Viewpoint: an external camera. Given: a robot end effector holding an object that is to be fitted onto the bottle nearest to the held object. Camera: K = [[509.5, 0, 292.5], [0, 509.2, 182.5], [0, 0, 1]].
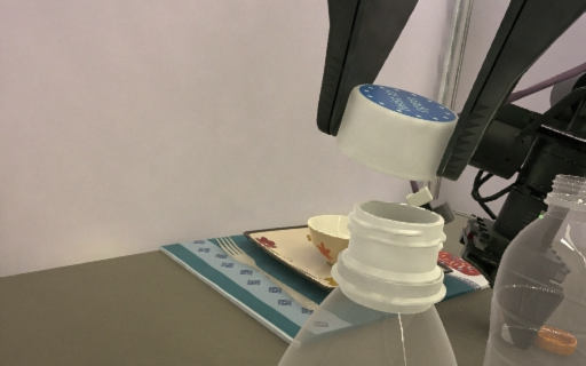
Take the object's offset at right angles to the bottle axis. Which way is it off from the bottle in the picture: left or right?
Left
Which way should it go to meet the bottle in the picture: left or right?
Right
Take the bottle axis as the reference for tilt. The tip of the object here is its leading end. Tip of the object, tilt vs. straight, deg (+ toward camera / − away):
-12°
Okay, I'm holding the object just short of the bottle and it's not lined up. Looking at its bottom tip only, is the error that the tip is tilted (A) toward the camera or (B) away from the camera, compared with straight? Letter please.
B
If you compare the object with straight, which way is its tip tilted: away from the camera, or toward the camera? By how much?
Away from the camera, 12 degrees
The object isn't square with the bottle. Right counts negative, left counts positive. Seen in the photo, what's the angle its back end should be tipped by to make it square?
10°
